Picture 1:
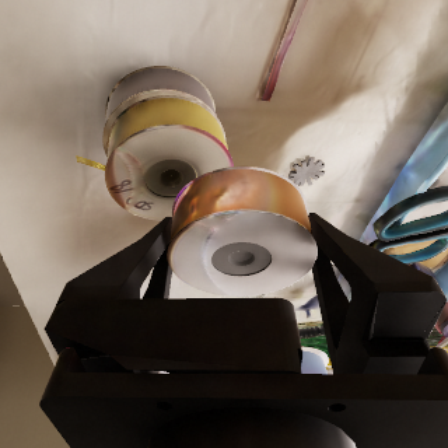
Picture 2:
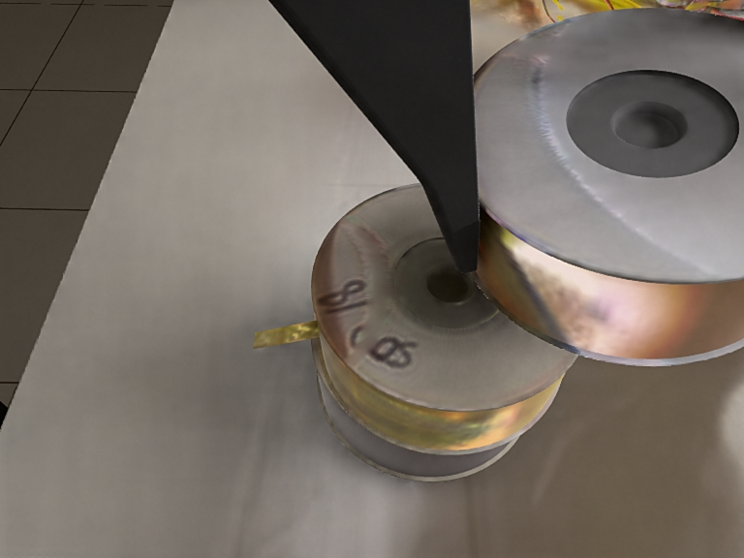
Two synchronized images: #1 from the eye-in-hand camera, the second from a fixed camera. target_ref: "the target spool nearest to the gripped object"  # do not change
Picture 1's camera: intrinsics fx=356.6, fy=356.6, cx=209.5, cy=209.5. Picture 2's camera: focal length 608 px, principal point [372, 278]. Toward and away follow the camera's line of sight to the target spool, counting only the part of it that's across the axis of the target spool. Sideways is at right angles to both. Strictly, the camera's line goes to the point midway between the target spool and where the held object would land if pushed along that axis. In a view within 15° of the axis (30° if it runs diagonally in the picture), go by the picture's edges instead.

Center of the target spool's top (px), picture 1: [171, 179]
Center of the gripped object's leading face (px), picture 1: [239, 217]
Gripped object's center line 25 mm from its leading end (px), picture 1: [241, 257]
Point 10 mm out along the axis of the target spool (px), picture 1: [172, 192]
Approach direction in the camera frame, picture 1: [-0.14, -0.74, 0.66]
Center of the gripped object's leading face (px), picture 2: [622, 219]
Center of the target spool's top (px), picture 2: [450, 280]
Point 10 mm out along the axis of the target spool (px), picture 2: [455, 254]
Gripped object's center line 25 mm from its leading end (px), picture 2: [647, 126]
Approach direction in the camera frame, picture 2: [-0.01, 0.60, 0.80]
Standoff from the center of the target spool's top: 25.6 mm
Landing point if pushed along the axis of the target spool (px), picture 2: [586, 290]
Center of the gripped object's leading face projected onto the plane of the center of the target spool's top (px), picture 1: [230, 182]
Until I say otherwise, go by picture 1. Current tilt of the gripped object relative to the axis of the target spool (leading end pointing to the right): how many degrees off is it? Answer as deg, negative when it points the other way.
9
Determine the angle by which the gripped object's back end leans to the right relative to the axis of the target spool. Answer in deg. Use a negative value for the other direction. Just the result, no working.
-9
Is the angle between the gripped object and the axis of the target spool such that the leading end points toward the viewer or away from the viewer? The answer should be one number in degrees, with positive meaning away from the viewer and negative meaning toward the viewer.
1
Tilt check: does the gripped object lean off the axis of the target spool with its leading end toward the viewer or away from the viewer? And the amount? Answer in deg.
Away, 1°
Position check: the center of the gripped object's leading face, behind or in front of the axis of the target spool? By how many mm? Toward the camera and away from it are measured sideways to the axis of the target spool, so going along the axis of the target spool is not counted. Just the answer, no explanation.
Behind, 10.6 mm
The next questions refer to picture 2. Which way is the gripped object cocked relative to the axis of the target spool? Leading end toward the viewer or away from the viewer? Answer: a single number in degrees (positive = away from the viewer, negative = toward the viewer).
4
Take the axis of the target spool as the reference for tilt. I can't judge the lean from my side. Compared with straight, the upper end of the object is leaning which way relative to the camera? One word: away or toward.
toward
